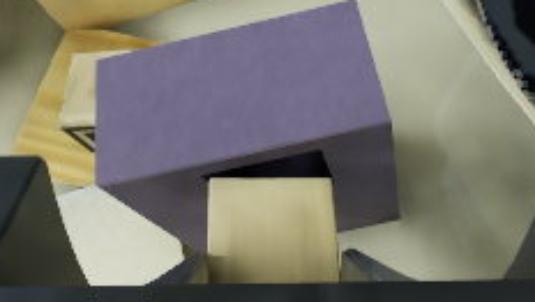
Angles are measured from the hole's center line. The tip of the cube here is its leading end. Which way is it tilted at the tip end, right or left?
right
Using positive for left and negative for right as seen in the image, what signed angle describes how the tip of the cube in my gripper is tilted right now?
-8°
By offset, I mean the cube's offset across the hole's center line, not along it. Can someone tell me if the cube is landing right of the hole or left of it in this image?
It's landing left of it.
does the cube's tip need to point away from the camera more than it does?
no
